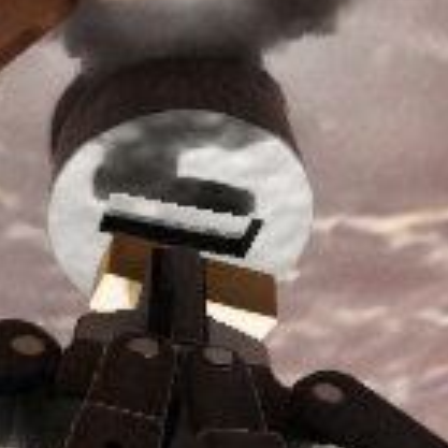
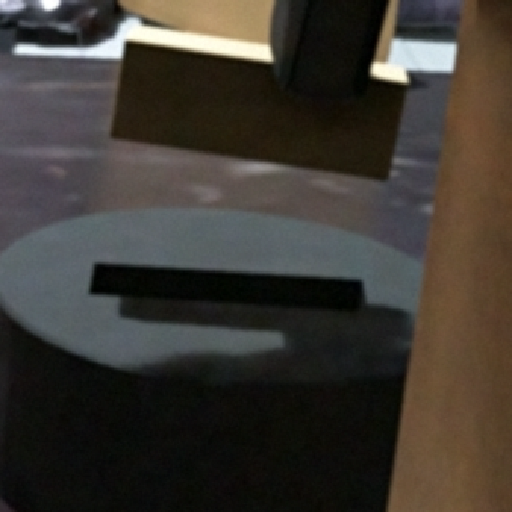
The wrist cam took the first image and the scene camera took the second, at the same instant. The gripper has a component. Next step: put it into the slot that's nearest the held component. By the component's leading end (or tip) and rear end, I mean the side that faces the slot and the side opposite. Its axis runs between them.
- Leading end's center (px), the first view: x=187, y=270
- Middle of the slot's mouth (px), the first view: x=181, y=226
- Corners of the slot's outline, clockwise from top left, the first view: x=109, y=190, x=264, y=220, x=247, y=259, x=97, y=231
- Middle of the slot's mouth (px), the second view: x=227, y=286
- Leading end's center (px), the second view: x=249, y=151
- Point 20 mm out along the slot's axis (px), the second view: x=240, y=163
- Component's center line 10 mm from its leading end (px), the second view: x=261, y=85
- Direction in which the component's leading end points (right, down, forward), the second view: [-0.14, 0.93, 0.34]
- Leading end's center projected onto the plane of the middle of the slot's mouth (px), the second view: x=233, y=296
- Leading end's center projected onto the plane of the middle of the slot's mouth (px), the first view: x=182, y=215
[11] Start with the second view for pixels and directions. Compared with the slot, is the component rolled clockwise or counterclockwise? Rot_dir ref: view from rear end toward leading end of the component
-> Clockwise
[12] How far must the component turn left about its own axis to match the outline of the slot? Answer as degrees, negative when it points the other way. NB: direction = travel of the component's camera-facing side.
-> -3
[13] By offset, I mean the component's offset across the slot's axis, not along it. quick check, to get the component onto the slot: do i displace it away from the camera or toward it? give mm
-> away from the camera, 4 mm
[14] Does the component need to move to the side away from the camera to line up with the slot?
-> Yes
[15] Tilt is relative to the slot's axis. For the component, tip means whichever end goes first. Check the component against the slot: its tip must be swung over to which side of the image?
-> Right
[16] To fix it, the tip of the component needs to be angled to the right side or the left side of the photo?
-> It needs to be angled to the right side.
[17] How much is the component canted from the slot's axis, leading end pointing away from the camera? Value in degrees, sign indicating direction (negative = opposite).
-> -6
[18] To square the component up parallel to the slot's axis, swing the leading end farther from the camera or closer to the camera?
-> Farther
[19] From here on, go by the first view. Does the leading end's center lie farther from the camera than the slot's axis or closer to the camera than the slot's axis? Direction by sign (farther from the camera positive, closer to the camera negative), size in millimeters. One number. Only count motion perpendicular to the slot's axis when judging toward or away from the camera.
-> -4
